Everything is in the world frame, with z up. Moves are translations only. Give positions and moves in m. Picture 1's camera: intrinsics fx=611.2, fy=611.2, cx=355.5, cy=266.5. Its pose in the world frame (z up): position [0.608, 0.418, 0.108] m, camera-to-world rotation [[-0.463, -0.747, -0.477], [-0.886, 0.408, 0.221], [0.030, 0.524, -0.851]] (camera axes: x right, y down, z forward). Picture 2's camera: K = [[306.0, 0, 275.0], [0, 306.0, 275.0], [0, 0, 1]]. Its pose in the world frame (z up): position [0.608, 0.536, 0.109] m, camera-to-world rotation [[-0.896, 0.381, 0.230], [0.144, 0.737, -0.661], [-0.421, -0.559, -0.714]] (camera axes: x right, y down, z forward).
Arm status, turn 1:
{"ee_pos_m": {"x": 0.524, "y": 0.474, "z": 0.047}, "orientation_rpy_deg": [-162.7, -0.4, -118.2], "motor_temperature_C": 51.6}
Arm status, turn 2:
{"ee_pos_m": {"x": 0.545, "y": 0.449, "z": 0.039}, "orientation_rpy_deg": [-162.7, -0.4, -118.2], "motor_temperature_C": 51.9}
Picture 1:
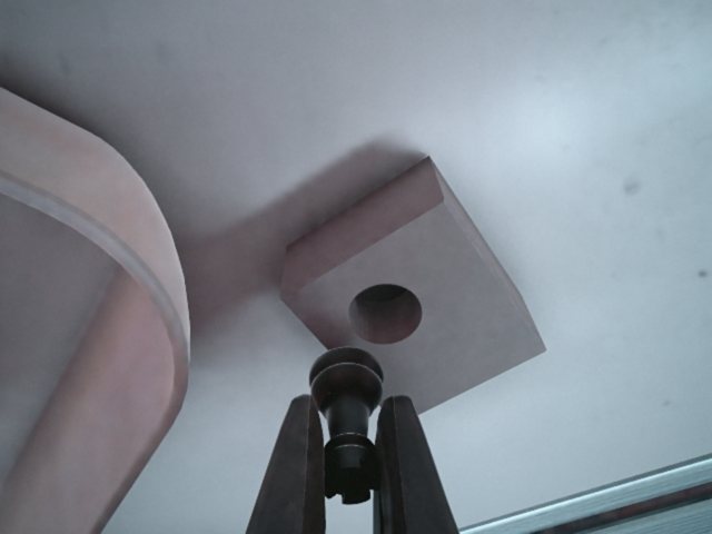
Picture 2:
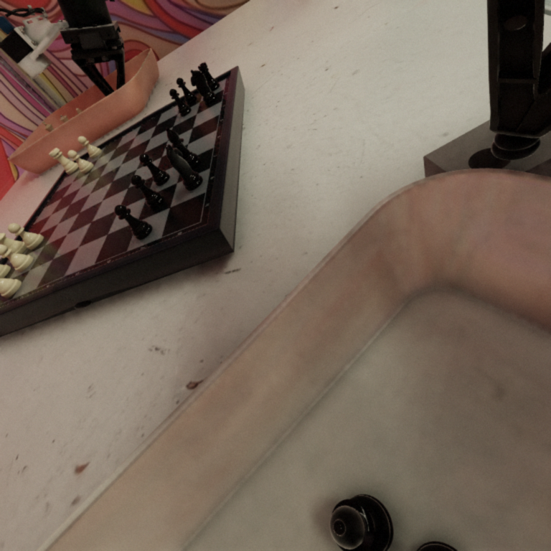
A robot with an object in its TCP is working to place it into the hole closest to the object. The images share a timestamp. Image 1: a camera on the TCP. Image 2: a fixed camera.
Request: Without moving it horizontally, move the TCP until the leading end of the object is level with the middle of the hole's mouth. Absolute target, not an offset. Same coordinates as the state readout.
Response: {"x": 0.545, "y": 0.449, "z": 0.030}
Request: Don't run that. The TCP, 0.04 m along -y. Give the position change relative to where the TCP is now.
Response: {"x": 0.000, "y": -0.040, "z": 0.000}
